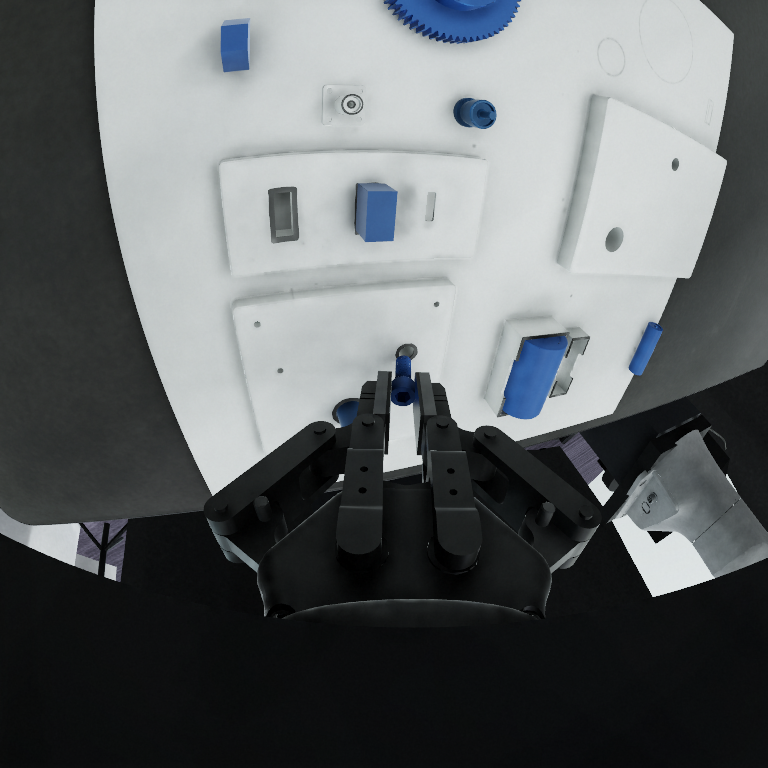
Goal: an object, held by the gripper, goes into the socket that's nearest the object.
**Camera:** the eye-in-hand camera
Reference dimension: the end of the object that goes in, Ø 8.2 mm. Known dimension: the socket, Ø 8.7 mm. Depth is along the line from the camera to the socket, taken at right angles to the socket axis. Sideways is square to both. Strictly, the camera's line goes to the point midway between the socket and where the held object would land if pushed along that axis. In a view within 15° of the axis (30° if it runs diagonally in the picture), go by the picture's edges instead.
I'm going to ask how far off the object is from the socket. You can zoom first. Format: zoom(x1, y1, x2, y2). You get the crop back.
zoom(360, 330, 460, 430)
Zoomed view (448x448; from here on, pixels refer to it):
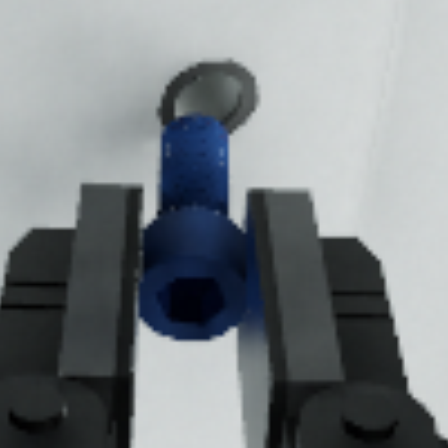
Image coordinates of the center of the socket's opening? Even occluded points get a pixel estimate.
[208, 102]
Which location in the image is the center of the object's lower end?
[194, 138]
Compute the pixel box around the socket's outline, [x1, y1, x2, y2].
[174, 73, 242, 131]
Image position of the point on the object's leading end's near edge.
[181, 112]
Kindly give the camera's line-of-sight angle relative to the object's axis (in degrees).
37
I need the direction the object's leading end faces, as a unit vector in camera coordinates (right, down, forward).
[0.05, -0.65, 0.76]
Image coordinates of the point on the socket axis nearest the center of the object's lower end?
[224, 129]
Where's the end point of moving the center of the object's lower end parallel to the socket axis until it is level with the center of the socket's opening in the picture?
[179, 111]
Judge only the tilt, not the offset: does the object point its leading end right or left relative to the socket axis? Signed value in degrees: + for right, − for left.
18
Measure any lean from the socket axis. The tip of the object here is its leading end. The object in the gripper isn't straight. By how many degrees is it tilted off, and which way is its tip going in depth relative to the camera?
9°, tip away from the camera
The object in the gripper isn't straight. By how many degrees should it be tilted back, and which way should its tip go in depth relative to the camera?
9°, tip toward the camera
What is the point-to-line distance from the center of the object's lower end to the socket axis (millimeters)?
3.8
